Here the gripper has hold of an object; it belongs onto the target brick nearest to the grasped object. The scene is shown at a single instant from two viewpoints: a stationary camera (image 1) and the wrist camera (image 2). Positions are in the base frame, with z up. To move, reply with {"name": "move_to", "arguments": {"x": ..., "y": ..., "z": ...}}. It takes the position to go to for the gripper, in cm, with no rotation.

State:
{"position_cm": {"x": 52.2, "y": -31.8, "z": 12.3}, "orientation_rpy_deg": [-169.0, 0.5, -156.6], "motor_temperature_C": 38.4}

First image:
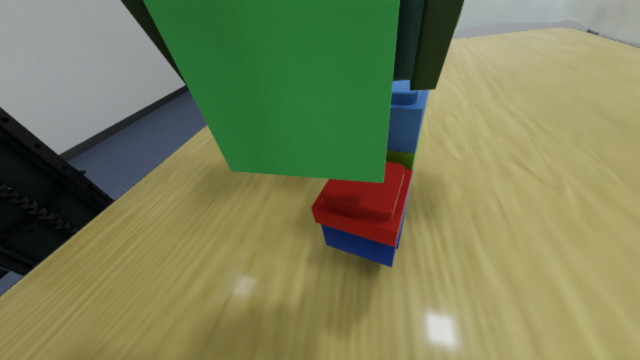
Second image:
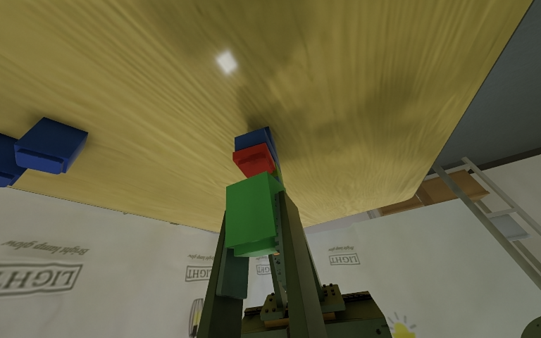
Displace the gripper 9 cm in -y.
{"name": "move_to", "arguments": {"x": 52.2, "y": -40.8, "z": 12.3}}
